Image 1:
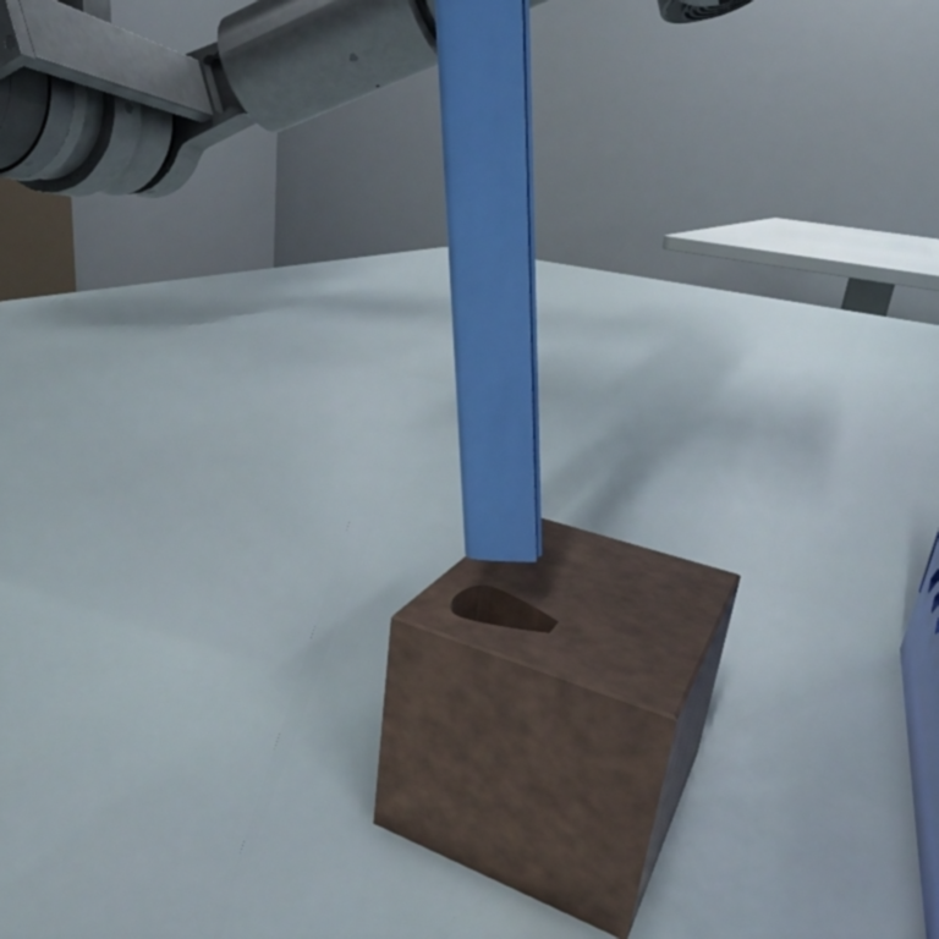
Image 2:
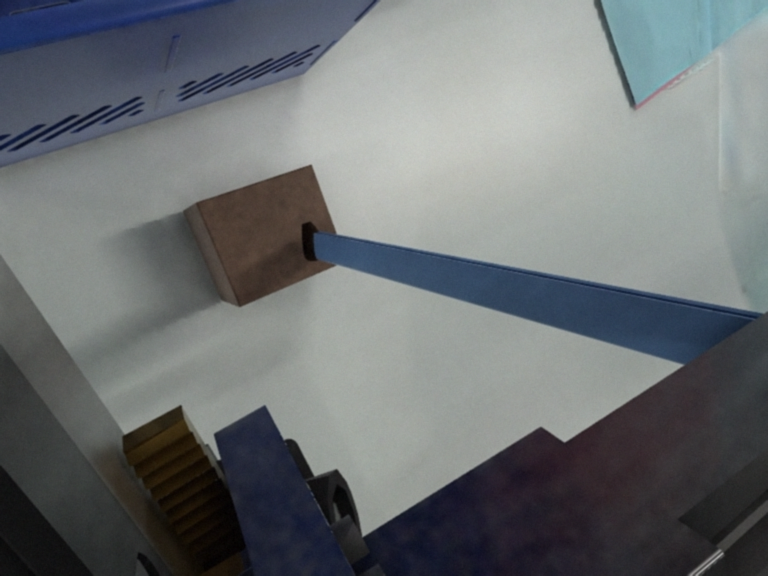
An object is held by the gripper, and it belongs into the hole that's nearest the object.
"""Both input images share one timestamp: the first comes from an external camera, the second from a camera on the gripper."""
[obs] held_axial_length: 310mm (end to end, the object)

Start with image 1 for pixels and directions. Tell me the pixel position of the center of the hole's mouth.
(504, 610)
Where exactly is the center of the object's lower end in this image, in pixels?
(502, 552)
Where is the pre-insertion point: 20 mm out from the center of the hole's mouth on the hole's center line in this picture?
(519, 500)
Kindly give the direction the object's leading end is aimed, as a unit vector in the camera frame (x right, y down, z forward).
[0.05, 0.94, 0.33]
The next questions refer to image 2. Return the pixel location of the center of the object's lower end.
(320, 245)
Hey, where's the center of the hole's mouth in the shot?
(313, 241)
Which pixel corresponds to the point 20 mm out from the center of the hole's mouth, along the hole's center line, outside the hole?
(329, 240)
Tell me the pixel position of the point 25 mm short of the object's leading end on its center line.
(348, 252)
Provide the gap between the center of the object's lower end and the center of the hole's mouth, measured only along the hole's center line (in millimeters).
10 mm
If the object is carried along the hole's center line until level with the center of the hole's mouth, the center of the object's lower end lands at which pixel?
(312, 246)
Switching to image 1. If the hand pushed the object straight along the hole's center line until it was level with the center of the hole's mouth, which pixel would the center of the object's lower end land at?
(495, 604)
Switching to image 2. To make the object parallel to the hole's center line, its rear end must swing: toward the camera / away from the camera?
Toward
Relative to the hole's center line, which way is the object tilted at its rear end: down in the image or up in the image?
Down
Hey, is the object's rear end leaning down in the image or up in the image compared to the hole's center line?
Down
